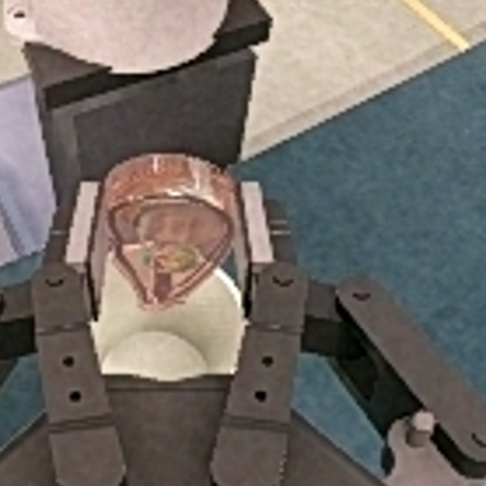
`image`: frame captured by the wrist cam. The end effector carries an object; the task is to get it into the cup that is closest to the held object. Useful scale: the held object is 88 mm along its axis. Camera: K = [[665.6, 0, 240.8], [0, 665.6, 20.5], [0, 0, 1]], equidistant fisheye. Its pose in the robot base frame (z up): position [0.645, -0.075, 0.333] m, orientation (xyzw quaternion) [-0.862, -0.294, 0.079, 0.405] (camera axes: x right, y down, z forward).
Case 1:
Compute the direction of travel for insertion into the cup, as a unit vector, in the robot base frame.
[0.00, 0.00, -1.00]

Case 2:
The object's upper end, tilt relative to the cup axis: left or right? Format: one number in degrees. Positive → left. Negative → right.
-3

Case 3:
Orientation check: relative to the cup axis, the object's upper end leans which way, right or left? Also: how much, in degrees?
Right, 3°

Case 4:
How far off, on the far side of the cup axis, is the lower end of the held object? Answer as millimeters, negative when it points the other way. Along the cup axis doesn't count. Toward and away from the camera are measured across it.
5

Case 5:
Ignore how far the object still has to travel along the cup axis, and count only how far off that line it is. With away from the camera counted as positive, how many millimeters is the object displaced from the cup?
5 mm

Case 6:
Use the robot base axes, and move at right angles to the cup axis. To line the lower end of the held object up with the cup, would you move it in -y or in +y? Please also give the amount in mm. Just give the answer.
-y, 4 mm

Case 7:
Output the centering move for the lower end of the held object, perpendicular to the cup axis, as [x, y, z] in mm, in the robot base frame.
[3.2, -4.4, 0.0]

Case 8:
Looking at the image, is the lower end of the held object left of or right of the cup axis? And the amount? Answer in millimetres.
0 mm

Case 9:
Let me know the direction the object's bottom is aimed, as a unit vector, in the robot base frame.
[-0.05, -0.03, -1.00]

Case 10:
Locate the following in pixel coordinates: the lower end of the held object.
(152, 299)

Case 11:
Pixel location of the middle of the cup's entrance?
(152, 326)

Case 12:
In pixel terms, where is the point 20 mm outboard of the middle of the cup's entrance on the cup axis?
(152, 306)

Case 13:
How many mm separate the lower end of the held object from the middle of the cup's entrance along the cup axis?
Can't tell exactly at this size: probably 8 to 36 mm. A closer look would help.

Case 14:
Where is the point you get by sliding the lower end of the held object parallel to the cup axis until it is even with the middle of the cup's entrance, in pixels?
(153, 314)
